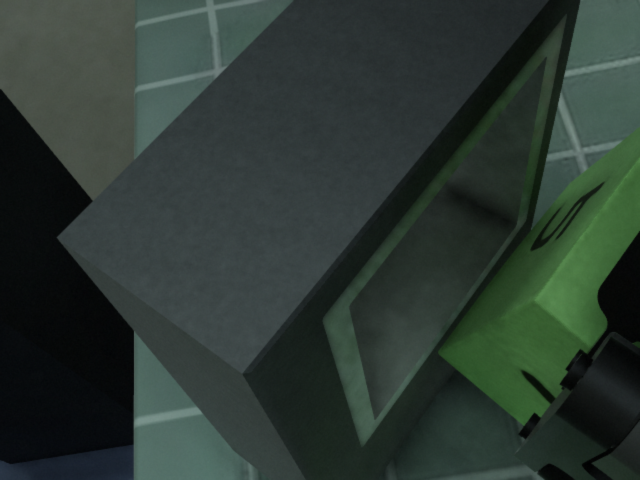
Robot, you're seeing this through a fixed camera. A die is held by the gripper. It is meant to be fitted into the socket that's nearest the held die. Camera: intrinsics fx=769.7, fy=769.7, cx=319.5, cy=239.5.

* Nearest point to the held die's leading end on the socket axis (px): (504, 286)
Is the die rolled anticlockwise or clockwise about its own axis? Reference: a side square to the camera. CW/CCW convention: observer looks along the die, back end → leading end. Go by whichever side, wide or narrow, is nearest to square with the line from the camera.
Clockwise
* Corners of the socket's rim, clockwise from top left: (547, 53), (516, 226), (374, 421), (348, 305)
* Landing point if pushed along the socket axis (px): (503, 198)
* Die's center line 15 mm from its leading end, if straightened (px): (608, 253)
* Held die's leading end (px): (553, 225)
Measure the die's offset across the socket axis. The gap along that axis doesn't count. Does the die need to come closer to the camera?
Yes.
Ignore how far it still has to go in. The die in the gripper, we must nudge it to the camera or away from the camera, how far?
To the camera, 16.8 mm.
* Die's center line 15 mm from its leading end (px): (600, 263)
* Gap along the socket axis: 1.47 cm
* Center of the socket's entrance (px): (452, 256)
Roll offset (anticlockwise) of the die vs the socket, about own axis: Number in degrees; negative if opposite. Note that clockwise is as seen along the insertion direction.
1
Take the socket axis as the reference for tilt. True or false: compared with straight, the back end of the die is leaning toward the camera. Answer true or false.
false
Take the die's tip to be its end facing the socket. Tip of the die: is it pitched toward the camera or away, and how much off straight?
Toward, 16°
